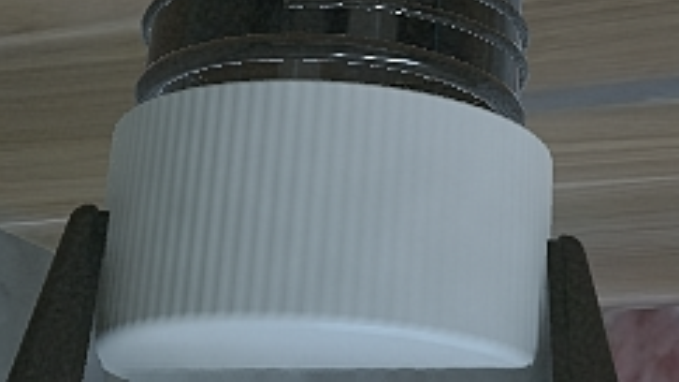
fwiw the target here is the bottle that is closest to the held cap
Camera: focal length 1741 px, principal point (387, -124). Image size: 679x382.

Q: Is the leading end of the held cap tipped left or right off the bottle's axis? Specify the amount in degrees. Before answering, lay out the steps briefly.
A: Leading end at (332, 153)
10 mm back along its center line: (324, 270)
If it were straight, that would be at (323, 270)
The difference has a component of 1.0 px right
At about 12.09 px/mm, that's 1.0 / 12.09 = 0.1 mm
Its tail end leans asin(0.1 / 10) = 1° that way, so its leading end points left
=> left, 1°
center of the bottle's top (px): (329, 125)
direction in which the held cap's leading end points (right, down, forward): [0.05, -0.89, 0.44]
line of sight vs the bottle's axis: 72°
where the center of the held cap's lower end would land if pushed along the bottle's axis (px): (334, 133)
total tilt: 1°
